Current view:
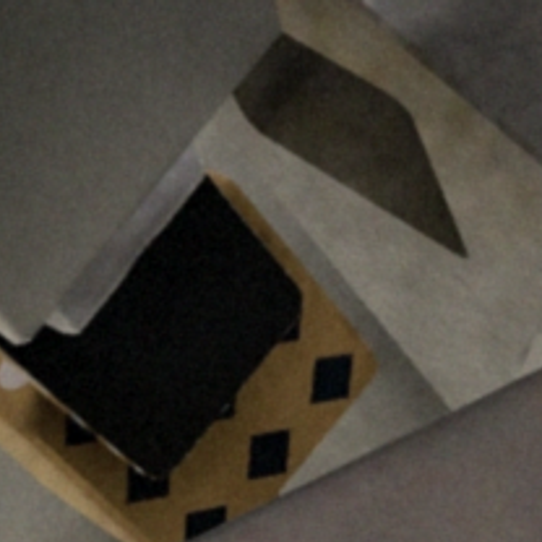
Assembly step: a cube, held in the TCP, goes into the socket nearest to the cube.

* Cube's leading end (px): [227, 233]
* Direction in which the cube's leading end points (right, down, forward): [0.63, -0.76, 0.14]
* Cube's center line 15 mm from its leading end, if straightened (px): [129, 352]
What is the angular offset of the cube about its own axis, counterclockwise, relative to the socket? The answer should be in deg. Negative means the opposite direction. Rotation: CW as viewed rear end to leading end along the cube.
+22
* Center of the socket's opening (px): [320, 117]
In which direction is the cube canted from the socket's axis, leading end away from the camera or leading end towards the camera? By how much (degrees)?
1° away
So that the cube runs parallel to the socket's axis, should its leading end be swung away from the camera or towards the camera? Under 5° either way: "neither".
neither
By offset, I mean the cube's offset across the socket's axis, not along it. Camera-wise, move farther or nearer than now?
Farther
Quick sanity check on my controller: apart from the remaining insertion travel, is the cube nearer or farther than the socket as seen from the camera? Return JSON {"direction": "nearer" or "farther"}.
{"direction": "nearer"}
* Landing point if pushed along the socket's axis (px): [327, 112]
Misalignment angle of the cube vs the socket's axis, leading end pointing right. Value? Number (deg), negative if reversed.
+1
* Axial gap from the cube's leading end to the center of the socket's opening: 16 mm
